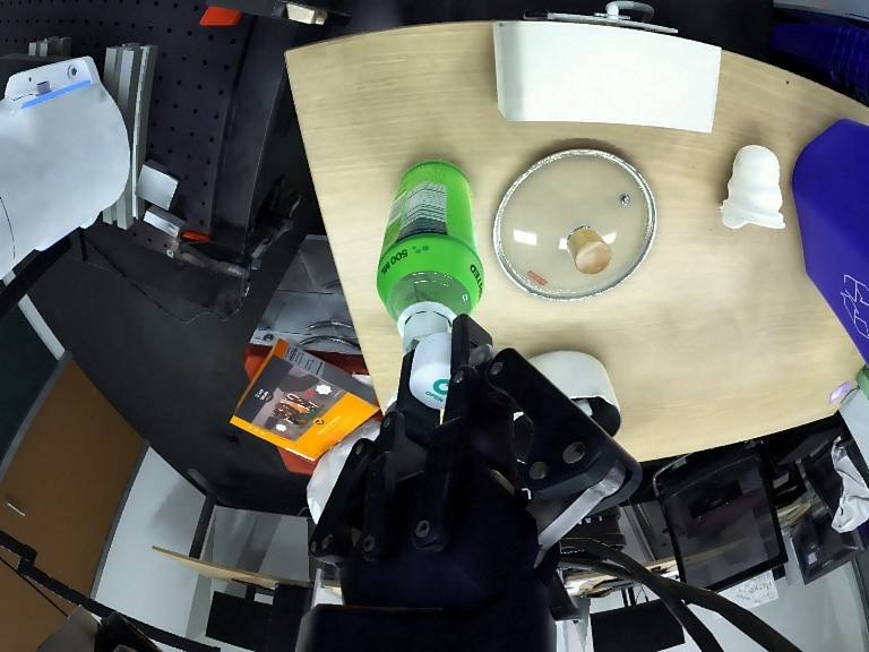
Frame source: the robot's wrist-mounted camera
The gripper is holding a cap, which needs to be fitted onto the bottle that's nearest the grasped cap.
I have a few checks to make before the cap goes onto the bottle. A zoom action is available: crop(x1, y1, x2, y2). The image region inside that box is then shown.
crop(360, 280, 530, 450)
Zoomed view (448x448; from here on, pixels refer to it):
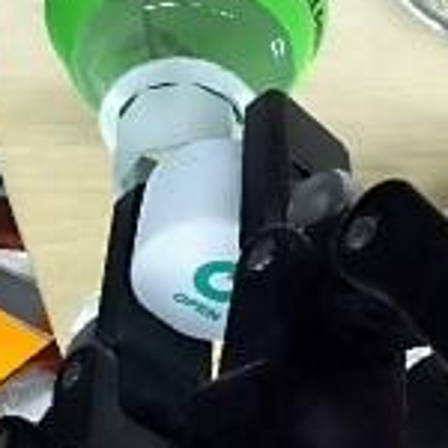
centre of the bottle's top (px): (177, 189)
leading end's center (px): (227, 202)
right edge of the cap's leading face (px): (310, 208)
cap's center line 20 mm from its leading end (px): (218, 282)
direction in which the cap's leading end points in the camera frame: [0.09, -0.61, 0.79]
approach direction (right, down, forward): [0.02, -0.67, 0.74]
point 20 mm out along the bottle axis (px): (174, 271)
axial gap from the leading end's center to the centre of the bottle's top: 7 mm
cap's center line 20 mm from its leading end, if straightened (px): (226, 289)
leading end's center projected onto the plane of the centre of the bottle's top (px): (227, 173)
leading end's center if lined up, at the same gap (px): (176, 218)
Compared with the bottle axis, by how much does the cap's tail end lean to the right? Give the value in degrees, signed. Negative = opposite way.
-4
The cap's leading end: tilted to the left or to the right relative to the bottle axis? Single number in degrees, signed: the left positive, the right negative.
-4
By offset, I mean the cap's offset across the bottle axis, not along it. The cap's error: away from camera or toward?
Toward the camera.
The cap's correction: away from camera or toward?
Away from the camera.
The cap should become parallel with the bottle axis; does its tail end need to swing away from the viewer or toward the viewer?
away
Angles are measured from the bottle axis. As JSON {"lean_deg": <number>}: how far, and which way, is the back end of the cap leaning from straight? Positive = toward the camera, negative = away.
{"lean_deg": 5}
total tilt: 6 degrees
